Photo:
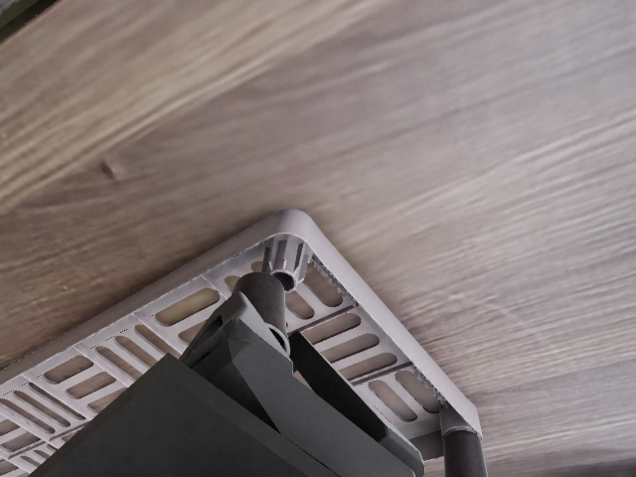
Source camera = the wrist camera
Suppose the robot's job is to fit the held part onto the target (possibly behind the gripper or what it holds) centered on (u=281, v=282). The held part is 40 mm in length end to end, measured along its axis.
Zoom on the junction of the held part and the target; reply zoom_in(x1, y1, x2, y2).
zoom_in(200, 240, 310, 350)
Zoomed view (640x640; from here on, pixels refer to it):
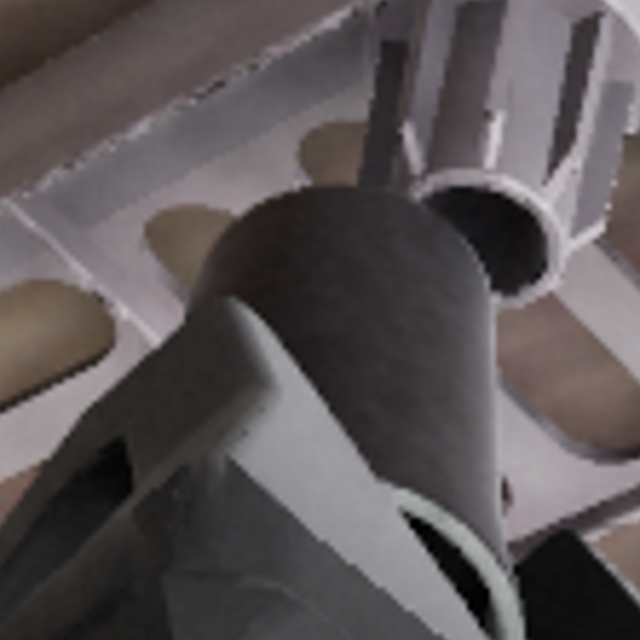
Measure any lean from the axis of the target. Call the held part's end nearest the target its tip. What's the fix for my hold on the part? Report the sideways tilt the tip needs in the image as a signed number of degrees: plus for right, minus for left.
5°
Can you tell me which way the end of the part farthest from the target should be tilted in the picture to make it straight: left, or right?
Left
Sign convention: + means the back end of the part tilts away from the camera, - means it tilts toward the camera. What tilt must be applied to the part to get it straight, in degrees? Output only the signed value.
+12
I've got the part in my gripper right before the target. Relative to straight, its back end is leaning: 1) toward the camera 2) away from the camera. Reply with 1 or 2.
1
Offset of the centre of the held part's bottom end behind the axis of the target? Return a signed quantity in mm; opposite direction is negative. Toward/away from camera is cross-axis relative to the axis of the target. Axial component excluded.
4.2
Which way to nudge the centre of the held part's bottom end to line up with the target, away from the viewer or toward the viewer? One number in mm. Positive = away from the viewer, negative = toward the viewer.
-4.2
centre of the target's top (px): [473, 246]
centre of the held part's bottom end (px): [344, 304]
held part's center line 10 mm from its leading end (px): [336, 380]
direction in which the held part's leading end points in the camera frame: [-0.04, -0.46, 0.89]
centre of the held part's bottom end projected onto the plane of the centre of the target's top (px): [355, 259]
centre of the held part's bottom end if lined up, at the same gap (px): [463, 291]
